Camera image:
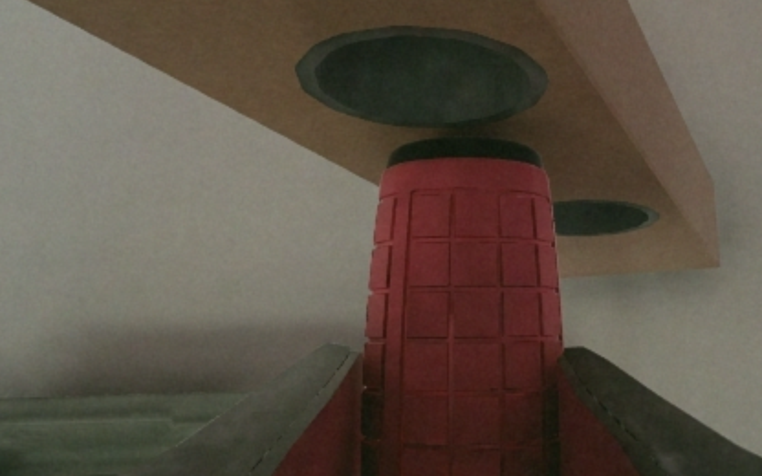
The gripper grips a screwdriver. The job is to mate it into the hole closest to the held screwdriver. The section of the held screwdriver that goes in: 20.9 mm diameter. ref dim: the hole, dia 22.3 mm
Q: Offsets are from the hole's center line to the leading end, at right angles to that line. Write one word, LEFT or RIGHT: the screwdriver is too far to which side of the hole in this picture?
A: RIGHT
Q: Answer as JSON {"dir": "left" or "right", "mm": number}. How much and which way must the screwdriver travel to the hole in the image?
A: {"dir": "left", "mm": 4.7}
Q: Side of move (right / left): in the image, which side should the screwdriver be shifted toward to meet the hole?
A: Left
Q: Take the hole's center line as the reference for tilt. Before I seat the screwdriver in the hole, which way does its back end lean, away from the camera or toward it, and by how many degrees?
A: Away from the camera, by 7 degrees.
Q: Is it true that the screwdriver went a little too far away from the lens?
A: Yes
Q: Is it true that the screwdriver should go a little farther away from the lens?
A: No
